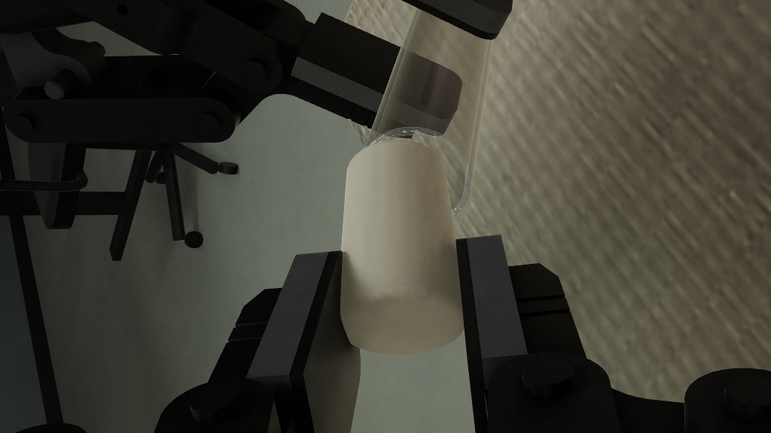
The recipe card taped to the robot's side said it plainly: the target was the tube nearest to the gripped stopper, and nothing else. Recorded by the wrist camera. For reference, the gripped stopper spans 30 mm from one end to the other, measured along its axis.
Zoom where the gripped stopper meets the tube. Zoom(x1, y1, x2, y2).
zoom(260, 0, 650, 390)
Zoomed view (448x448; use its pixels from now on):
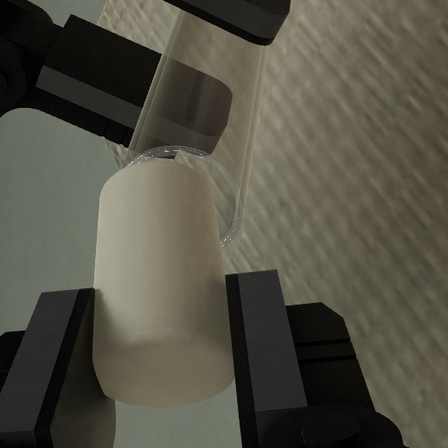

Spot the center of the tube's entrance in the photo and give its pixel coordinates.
(177, 207)

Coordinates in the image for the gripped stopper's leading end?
(156, 193)

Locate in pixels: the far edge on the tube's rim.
(164, 253)

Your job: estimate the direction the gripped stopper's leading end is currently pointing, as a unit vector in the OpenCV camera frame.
[-0.02, -0.81, 0.59]

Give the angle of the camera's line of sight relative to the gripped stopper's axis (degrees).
51

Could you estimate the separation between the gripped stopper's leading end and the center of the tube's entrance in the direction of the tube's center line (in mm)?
4.0

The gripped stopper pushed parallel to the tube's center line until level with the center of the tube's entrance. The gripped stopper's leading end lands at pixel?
(160, 179)

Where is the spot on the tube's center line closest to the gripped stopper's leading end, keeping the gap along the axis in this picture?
(173, 222)

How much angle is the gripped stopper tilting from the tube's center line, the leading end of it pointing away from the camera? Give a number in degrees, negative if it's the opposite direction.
-16

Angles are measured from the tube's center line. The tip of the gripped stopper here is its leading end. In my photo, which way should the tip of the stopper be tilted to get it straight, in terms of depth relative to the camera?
Away from the camera

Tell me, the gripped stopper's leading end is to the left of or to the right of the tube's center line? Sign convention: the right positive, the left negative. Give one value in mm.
-3.6

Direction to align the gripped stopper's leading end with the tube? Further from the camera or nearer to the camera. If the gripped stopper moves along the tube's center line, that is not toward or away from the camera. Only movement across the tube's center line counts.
Further

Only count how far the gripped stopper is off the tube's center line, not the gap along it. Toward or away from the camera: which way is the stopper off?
Toward the camera

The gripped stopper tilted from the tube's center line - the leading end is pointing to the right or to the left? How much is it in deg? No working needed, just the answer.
14° left

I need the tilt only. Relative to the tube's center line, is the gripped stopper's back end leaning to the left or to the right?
Right
